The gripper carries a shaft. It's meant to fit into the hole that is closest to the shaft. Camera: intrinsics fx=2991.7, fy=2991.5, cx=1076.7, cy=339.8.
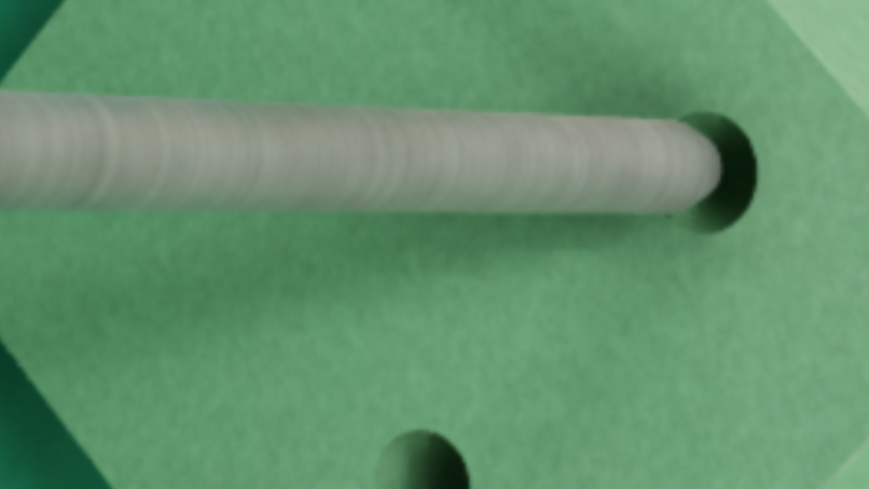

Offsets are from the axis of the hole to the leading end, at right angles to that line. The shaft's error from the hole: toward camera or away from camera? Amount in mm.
Toward camera, 0.6 mm.
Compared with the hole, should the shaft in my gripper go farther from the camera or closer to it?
It should go farther from the camera.
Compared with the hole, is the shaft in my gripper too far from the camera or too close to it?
It's too close to the camera.
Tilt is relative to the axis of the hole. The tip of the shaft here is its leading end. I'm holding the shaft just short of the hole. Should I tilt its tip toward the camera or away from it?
Away from the camera.
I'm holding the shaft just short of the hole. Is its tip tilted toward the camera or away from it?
Toward the camera.
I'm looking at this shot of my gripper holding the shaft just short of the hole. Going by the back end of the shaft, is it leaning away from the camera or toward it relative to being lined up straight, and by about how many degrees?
Away from the camera, 9°
